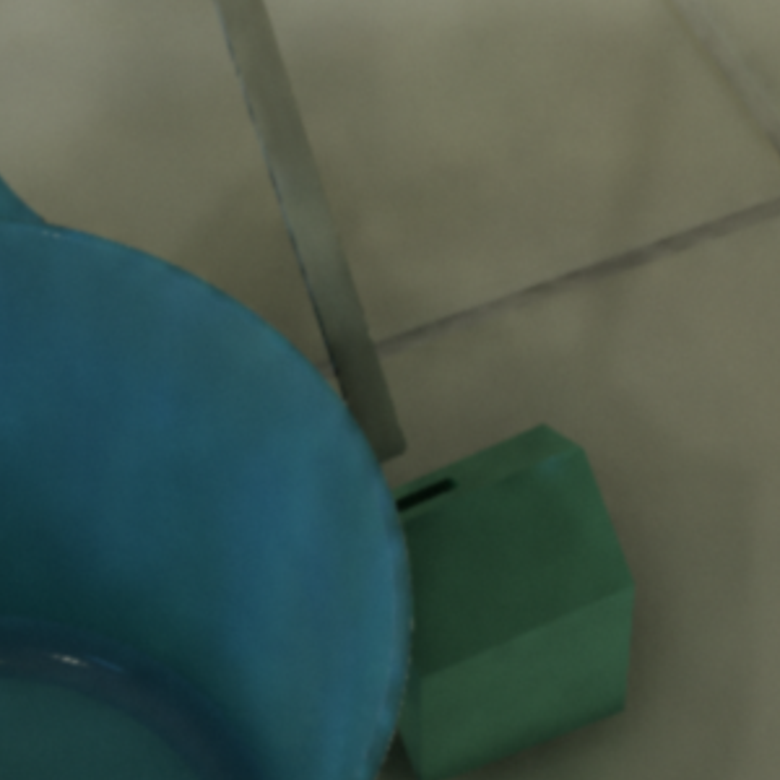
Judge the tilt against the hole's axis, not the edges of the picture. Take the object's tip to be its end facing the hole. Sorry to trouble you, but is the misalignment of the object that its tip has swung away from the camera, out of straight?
Yes
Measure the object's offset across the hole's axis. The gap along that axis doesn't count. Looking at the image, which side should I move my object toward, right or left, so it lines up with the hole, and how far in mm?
Right, 1.6 mm
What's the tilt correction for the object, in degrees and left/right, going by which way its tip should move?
4° right
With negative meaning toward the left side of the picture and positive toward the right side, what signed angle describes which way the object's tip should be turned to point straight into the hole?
+4°
